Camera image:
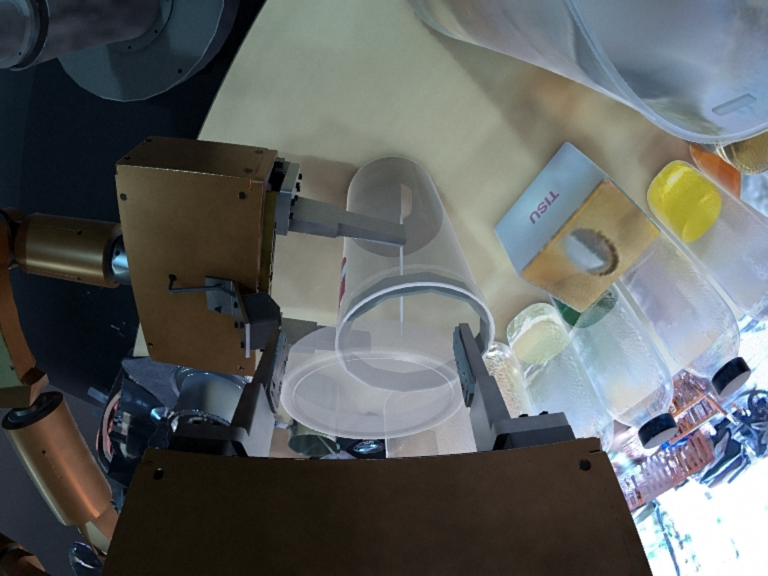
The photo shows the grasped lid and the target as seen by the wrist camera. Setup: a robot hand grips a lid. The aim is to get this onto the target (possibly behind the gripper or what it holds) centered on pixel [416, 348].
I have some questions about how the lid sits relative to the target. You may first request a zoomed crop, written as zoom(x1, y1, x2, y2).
zoom(180, 150, 540, 510)
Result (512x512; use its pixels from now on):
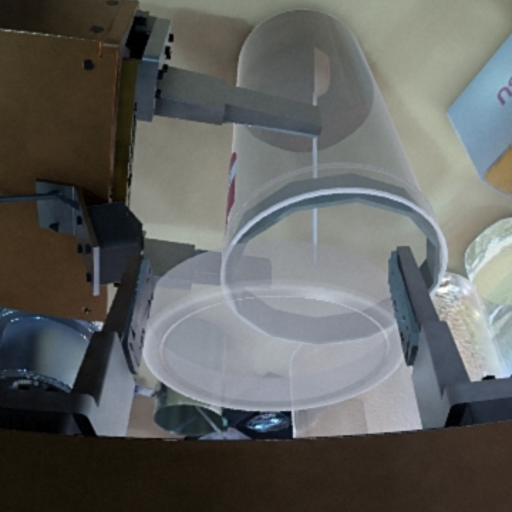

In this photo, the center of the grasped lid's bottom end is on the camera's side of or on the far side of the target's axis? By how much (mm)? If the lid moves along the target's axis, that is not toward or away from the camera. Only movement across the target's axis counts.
4.2 mm to the camera's side

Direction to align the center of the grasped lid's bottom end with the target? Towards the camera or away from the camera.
away

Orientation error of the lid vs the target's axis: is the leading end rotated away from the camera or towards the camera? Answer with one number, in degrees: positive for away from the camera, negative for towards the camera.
-5

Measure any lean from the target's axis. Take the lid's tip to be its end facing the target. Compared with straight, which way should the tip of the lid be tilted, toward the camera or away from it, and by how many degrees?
Away from the camera, 5°
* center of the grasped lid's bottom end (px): [273, 322]
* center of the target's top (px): [335, 281]
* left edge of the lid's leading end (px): [150, 328]
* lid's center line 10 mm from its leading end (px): [274, 344]
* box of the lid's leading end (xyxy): [146, 240, 399, 377]
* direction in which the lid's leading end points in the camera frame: [-0.04, -0.71, 0.70]
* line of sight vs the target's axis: 49°
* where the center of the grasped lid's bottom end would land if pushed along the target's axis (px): [271, 281]
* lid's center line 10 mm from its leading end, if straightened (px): [275, 343]
